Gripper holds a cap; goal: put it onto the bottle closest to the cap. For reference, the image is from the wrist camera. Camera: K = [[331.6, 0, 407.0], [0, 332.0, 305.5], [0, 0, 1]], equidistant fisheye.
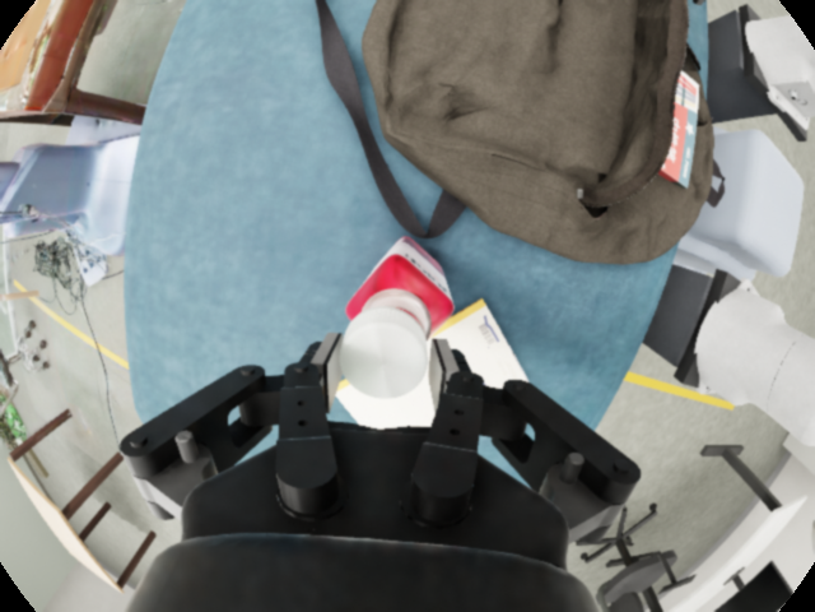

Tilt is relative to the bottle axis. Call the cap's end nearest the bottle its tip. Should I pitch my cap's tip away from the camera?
Yes.
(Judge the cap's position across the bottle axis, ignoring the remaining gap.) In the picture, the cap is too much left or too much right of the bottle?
Too much left
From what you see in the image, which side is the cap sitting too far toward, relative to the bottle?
The left
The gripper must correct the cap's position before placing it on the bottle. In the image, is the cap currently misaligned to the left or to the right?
To the left
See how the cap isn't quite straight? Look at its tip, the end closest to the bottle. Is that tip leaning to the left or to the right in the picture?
Left
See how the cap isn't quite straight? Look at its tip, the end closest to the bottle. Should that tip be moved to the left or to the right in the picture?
Right
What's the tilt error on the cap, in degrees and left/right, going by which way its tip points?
4° left
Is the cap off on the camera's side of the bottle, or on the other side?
the other side
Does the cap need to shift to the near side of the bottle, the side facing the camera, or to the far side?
near
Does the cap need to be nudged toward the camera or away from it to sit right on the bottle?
Toward it
